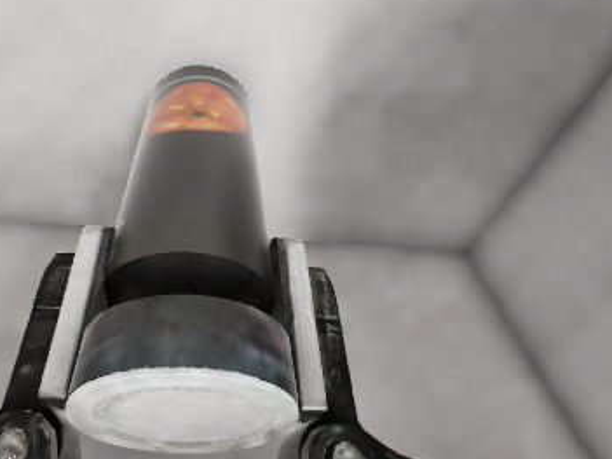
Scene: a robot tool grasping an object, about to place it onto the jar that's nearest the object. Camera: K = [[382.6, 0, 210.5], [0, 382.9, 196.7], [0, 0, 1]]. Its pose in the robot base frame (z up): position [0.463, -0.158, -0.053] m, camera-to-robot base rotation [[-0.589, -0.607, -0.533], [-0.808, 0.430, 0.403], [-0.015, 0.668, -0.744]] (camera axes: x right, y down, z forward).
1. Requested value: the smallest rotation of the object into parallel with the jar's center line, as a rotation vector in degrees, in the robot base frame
[0, 1, 0]

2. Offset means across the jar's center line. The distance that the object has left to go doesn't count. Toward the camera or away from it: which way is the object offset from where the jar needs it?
Toward

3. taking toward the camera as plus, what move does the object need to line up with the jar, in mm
-3 mm

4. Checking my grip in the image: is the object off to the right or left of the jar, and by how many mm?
Right, 1 mm

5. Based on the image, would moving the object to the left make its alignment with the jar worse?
No

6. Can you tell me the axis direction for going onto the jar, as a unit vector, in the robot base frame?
[0.00, 0.00, -1.00]

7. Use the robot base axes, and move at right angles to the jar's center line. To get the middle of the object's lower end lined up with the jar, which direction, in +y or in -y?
+y

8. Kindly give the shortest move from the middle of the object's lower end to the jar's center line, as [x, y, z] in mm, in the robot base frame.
[-2.2, 2.7, 0.0]

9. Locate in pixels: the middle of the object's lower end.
x=187, y=350

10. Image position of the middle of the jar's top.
x=186, y=309

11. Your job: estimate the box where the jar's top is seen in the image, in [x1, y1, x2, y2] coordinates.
[96, 252, 276, 351]

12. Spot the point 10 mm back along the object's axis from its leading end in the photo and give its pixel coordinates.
x=184, y=405

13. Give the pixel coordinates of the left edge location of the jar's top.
x=96, y=304

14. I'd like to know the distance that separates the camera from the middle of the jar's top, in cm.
9.1 cm

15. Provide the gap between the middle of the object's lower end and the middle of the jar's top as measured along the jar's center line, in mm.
11 mm

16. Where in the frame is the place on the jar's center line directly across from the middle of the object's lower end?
x=183, y=358
